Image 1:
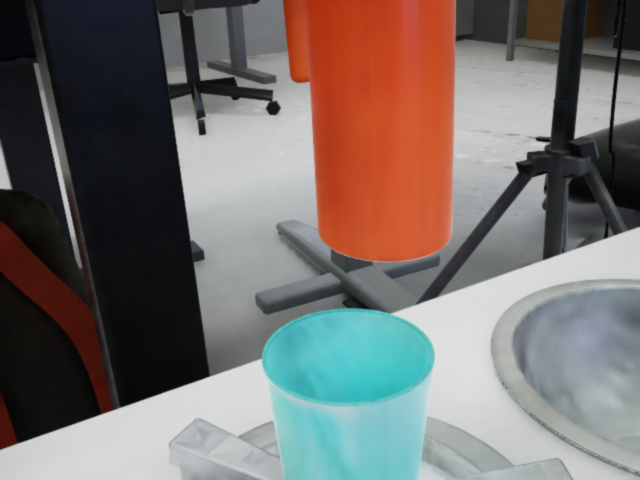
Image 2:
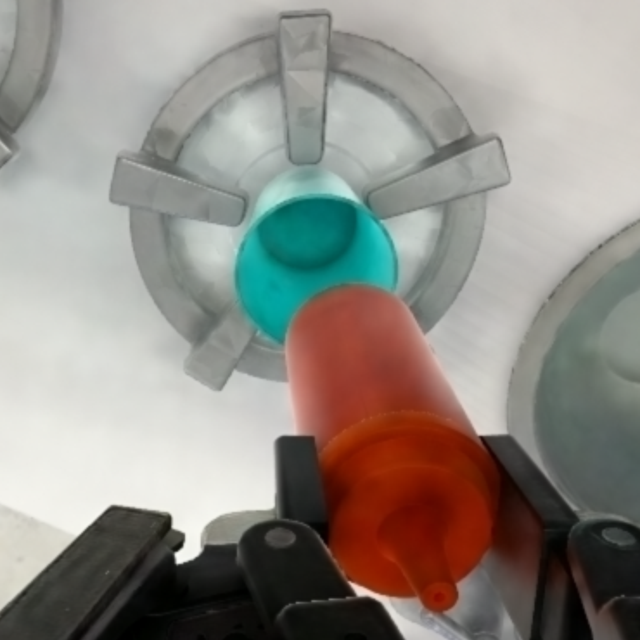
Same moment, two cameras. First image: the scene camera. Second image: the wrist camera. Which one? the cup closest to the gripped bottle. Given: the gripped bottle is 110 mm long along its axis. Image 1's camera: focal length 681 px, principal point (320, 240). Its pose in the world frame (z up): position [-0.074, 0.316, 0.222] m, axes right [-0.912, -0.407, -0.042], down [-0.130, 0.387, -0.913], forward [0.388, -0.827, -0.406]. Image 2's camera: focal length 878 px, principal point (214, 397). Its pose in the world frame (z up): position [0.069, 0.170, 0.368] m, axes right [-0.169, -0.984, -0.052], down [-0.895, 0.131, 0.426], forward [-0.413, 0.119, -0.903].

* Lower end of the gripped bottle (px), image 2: (351, 343)
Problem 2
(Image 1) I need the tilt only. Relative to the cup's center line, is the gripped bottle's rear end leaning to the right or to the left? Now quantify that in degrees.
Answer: Right, 1°
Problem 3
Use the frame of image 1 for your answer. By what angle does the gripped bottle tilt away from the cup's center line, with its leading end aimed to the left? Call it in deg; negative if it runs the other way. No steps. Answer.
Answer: 1
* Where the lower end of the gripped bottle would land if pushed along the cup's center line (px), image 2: (340, 300)
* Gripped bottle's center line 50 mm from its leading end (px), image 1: (388, 38)
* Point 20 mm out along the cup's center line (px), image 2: (319, 297)
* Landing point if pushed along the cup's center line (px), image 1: (385, 345)
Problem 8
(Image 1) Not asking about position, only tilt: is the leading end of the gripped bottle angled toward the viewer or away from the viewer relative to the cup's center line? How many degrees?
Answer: Away, 1°
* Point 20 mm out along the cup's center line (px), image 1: (345, 288)
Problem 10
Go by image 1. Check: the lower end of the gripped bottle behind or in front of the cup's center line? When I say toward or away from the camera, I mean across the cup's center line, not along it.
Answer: Behind
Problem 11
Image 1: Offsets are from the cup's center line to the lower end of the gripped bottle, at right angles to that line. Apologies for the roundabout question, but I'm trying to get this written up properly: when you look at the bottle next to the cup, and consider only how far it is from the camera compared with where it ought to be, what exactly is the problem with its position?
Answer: It's too far from the camera
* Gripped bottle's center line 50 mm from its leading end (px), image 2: (369, 436)
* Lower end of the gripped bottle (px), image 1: (384, 234)
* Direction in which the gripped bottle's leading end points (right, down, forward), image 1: [0.02, 0.90, 0.43]
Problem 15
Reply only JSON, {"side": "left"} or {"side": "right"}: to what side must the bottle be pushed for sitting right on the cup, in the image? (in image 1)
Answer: {"side": "left"}
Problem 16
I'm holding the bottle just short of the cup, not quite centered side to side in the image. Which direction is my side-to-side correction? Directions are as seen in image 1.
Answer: Leftward.
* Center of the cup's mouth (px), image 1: (347, 350)
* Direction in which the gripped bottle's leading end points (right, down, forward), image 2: [0.06, -0.45, 0.89]
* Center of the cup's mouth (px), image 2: (315, 275)
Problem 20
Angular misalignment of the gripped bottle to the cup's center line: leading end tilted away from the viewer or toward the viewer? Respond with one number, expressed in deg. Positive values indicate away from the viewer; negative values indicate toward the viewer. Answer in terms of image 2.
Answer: -2
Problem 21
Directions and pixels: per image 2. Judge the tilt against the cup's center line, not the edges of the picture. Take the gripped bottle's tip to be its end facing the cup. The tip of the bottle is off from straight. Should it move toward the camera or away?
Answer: away
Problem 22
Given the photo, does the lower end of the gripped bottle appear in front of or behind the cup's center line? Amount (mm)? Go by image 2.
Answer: Behind, 9.3 mm
